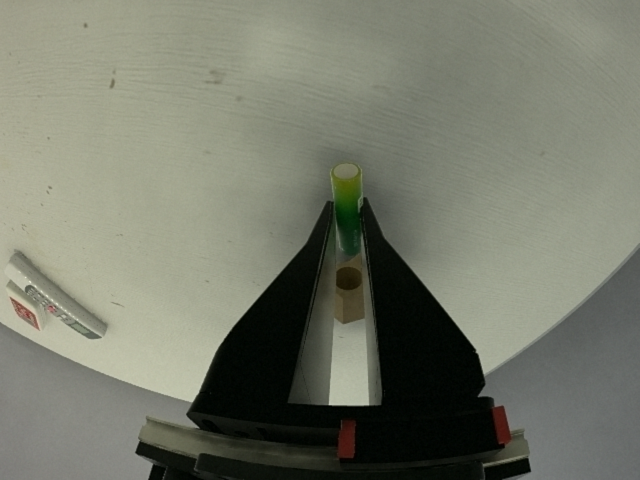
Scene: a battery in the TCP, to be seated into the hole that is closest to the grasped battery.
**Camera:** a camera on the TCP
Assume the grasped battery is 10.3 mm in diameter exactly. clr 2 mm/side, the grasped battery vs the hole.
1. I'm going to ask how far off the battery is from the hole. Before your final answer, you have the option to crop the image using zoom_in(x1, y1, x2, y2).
zoom_in(270, 170, 420, 320)
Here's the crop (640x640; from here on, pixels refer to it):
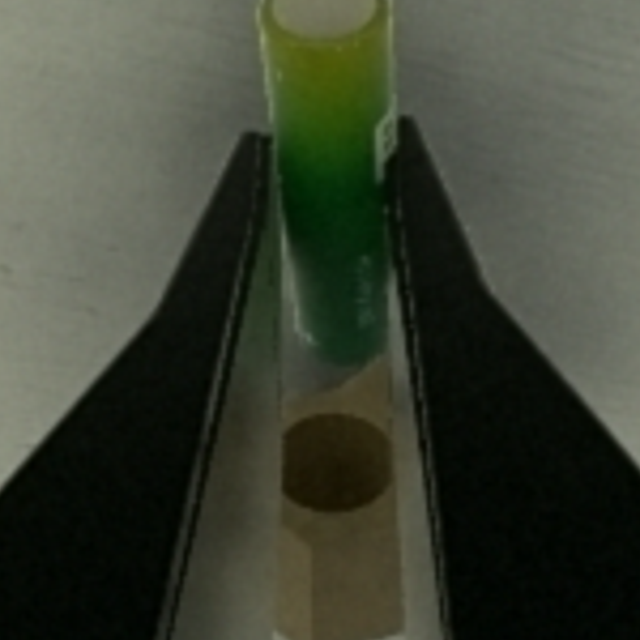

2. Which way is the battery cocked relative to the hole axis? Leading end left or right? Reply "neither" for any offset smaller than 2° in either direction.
Right

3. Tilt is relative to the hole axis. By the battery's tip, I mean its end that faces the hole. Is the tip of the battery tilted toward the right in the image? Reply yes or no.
yes

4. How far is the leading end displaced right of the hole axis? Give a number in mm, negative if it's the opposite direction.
1.4

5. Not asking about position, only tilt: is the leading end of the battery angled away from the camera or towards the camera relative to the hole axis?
Away
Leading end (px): (347, 333)
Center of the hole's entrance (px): (333, 461)
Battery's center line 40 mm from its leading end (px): (327, 45)
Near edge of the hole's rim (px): (332, 513)
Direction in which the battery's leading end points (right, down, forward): [0.12, 0.59, 0.80]
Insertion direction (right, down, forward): [0.06, 0.71, 0.70]
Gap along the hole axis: 19.2 mm
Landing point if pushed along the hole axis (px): (345, 450)
